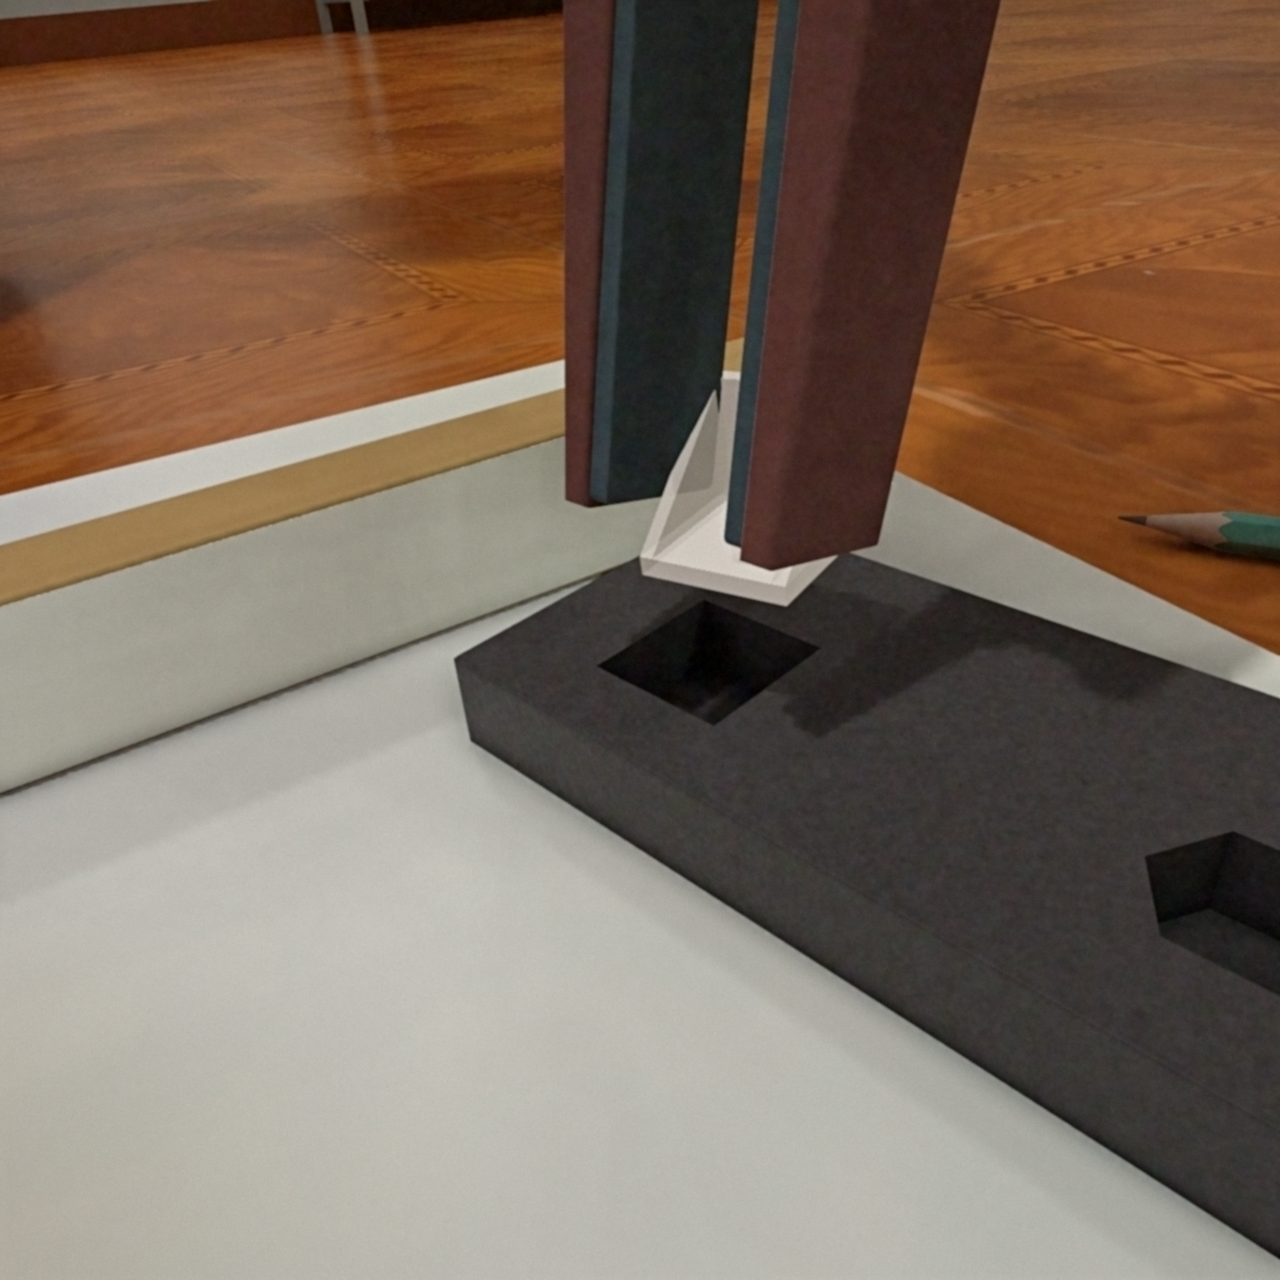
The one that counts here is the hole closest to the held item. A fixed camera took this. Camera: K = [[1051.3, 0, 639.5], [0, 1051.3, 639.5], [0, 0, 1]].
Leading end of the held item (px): [756, 550]
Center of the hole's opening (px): [708, 657]
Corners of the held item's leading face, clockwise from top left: [642, 574], [731, 503], [867, 526], [786, 606]
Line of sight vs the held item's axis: 62°
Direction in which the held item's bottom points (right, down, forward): [0.14, 0.84, 0.52]
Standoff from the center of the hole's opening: 0.0166 m
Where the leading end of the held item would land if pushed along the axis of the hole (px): [757, 655]
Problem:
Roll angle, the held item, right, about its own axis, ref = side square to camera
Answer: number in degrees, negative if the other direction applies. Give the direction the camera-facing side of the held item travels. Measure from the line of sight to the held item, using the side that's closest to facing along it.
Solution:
-33
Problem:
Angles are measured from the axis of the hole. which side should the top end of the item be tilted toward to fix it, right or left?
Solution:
right
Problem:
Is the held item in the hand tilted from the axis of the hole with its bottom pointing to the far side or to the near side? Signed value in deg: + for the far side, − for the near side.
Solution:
-1
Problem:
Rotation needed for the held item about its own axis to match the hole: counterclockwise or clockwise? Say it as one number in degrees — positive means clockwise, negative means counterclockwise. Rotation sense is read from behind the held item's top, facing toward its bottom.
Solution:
9
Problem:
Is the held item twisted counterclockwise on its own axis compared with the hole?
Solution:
Yes
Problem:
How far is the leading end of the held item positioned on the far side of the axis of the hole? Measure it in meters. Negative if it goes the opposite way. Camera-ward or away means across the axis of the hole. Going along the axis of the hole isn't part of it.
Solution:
0.0000
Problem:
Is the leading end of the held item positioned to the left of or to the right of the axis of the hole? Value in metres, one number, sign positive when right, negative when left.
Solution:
0.0068
